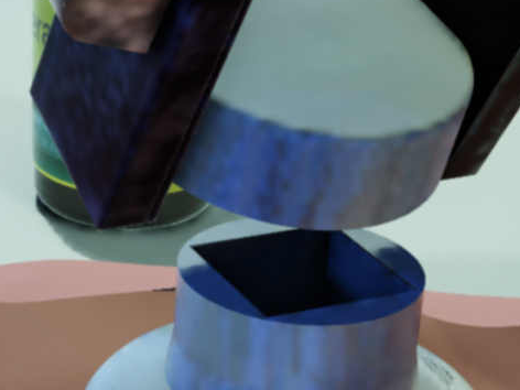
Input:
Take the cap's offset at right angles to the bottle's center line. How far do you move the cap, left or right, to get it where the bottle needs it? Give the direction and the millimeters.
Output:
4.0 mm right
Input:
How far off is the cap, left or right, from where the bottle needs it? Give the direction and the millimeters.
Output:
4.0 mm left
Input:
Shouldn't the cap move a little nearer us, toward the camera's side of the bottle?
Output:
No
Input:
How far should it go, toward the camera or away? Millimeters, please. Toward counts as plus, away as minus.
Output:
-5.2 mm
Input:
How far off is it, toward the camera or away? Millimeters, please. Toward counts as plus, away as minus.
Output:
+5.2 mm
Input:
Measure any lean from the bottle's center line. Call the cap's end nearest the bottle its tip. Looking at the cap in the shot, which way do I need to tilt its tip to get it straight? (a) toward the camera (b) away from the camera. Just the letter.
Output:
a
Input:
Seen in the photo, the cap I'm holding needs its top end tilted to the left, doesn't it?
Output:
Yes
